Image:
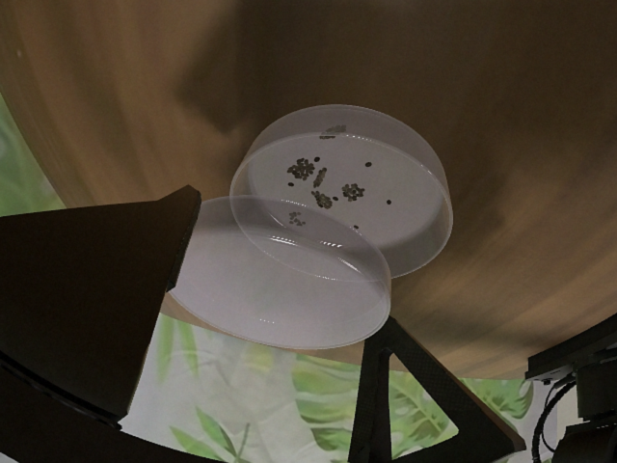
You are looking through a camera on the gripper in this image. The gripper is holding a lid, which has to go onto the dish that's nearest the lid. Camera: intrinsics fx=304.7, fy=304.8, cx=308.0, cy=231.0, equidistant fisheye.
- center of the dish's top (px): (337, 227)
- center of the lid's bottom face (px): (274, 279)
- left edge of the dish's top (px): (228, 201)
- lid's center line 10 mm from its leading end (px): (269, 301)
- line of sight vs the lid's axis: 60°
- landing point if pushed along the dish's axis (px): (286, 240)

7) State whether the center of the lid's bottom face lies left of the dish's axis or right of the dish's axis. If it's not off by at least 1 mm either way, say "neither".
left

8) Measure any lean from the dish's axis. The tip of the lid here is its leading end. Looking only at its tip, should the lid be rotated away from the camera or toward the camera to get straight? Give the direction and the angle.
Toward the camera, 5°

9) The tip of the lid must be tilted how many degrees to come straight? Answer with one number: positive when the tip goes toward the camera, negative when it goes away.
+5°

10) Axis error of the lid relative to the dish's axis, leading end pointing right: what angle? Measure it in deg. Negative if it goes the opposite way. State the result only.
-3

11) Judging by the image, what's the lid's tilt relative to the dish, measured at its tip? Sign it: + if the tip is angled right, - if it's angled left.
-3°

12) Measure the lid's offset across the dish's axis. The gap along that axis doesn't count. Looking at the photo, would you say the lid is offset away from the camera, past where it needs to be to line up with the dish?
Yes
